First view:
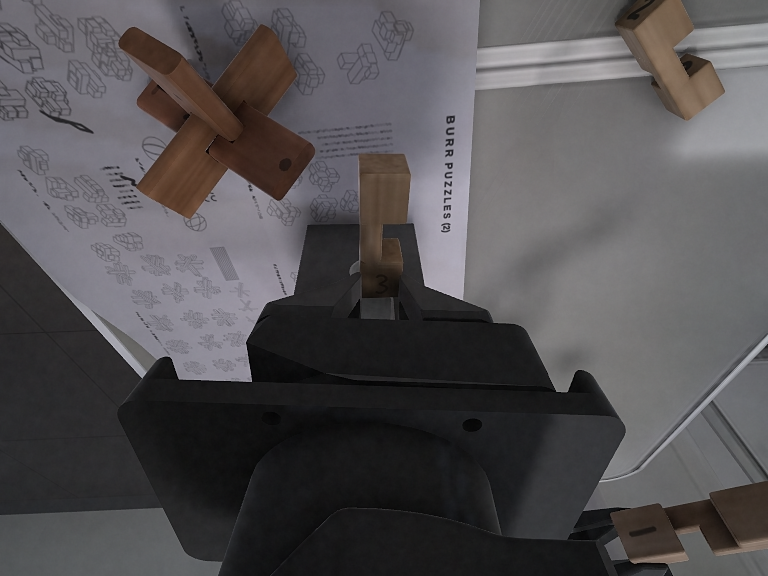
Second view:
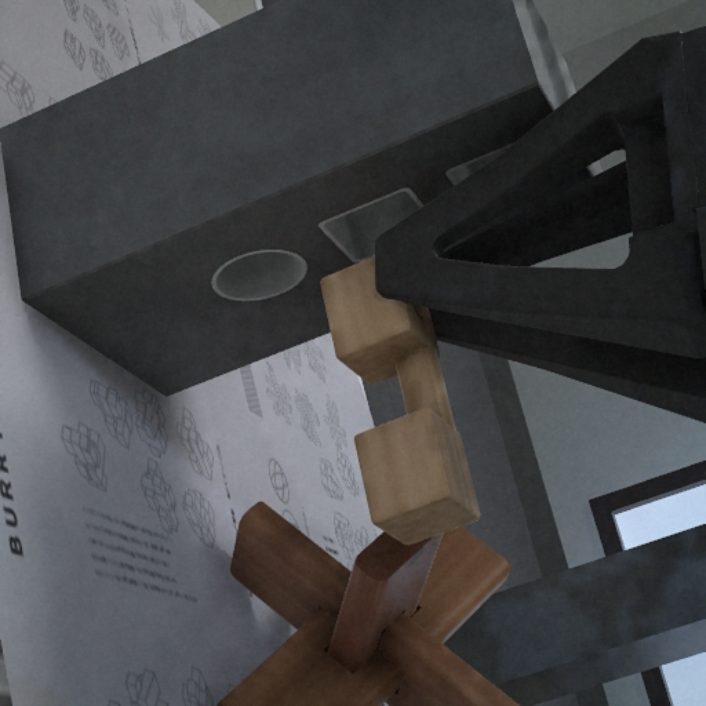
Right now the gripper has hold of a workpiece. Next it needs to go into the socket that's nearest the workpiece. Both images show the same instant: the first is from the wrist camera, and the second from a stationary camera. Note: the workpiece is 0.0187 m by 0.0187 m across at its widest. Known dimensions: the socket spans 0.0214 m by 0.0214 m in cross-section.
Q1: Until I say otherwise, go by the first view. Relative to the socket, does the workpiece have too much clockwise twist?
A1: No.

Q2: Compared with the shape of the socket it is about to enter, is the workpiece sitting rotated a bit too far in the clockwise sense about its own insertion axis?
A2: No

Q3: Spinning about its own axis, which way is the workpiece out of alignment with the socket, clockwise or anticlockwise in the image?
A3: It's out anticlockwise.

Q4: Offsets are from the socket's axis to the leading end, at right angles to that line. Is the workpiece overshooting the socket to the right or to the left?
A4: right

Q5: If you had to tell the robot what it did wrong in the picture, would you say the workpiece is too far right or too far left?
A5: I'd say it's too far right.

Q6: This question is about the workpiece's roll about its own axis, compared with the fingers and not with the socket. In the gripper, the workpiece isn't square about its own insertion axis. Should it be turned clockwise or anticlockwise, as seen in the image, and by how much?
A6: clockwise, 6°

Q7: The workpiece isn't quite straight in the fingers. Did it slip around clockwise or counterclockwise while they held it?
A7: It slipped around counterclockwise, 6 degrees.

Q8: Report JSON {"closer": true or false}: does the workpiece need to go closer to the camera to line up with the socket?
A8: {"closer": true}

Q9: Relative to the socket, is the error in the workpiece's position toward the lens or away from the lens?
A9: Away from the lens

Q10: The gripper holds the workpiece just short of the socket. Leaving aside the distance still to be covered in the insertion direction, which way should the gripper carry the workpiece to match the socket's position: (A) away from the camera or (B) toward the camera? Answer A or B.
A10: B
